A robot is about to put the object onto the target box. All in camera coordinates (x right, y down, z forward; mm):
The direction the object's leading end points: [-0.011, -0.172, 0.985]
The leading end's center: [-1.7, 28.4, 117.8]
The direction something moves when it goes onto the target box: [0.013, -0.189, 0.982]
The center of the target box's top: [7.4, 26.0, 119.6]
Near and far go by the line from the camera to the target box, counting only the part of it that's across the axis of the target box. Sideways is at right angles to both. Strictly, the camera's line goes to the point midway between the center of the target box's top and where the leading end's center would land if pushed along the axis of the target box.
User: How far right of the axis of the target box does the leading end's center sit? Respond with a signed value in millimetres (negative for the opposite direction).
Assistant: -9.1
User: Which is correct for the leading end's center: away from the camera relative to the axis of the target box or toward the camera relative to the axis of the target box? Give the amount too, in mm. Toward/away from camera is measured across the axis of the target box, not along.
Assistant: away, 1.8 mm
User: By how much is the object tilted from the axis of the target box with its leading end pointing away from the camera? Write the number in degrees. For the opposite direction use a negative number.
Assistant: 1
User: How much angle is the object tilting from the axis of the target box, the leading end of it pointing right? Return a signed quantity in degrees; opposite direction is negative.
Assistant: -1
